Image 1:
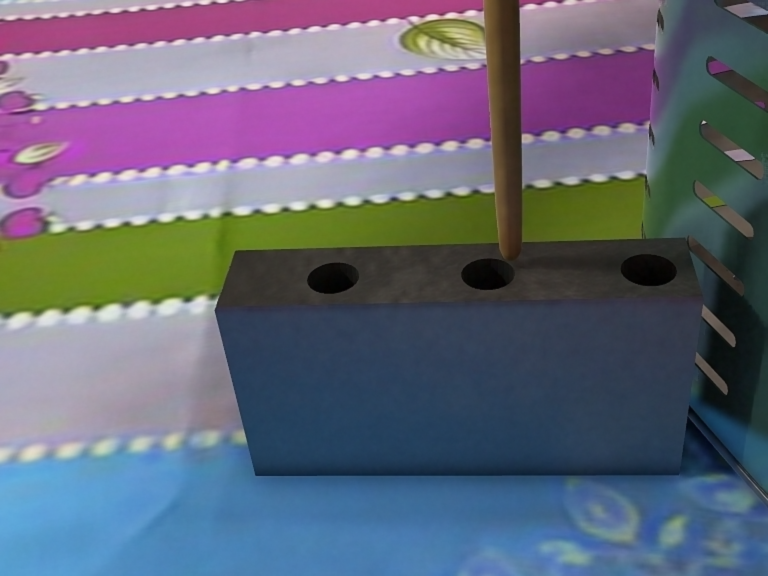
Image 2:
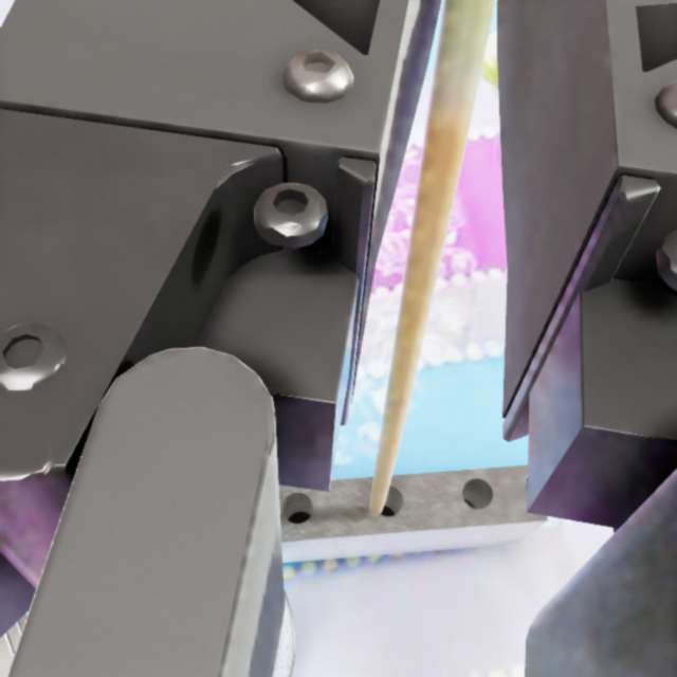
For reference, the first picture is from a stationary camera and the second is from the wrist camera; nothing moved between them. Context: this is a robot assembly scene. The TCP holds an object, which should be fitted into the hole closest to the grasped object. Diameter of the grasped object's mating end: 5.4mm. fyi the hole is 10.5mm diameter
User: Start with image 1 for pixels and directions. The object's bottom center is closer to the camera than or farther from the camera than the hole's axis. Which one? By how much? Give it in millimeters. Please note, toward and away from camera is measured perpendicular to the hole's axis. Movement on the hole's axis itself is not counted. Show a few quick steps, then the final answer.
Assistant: Image 1: bottom at (511, 257), hole at (487, 273)
Image 2: bottom at (375, 510), hole at (388, 500)
Let g be the gap along the axis, d the offset away from image 1's camera, and s the offset to the right in image 1
s ≈ 4.6 mm
In image 1 it looks 3.2 mm out along the axis: 0.8 g + 0.59 d - 0.01 s = 3.2
In image 2 it looks -4.5 mm out along the axis: 0.22 g - 0.89 d - 0.4 s = -4.5
Solving: g = 1.6 mm, d = 3.4 mm
So: Farther, 3.4 mm

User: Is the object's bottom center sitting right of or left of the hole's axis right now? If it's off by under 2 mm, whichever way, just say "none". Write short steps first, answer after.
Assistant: Bottom at (511, 257), hole at (487, 273)
Gap along the axis ≈ 1.5 mm
Pushed straight in, it lands at (511, 263)
Its miss has a component of 23.6 px right
Scale that way ≈ 5.08 px/mm
Offset = 23.6 / 5.08 = 4.6 mm
So: Right

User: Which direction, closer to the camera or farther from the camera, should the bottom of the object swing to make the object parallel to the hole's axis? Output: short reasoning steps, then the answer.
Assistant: Bottom at (511, 257)
30 mm back along its center line: (507, 132)
If it were straight, that would be at (509, 121)
The difference has a component of 10.0 px closer to the camera
At about 2.66 px/mm, that's 10.0 / 2.66 = 3.8 mm
Its rear end leans asin(3.8 / 30) = 7° that way, so its bottom points farther from the camera
So: Closer

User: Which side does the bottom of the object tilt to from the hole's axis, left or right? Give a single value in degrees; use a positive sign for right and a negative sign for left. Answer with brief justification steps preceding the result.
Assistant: Bottom at (511, 257)
30 mm back along its center line: (507, 132)
If it were straight, that would be at (509, 121)
The difference has a component of 2.4 px left
At about 5.66 px/mm, that's 2.4 / 5.66 = 0.4 mm
Its rear end leans asin(0.4 / 30) = 1° that way, so its bottom points right
So: +1
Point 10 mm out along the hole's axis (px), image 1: (486, 231)
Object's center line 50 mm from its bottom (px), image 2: (385, 453)
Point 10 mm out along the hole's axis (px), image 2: (390, 494)
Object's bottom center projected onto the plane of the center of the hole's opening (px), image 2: (375, 511)

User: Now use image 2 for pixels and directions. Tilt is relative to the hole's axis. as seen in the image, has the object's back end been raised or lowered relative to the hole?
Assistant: it's been raised.

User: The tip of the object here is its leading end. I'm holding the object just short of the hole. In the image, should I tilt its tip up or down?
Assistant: Up
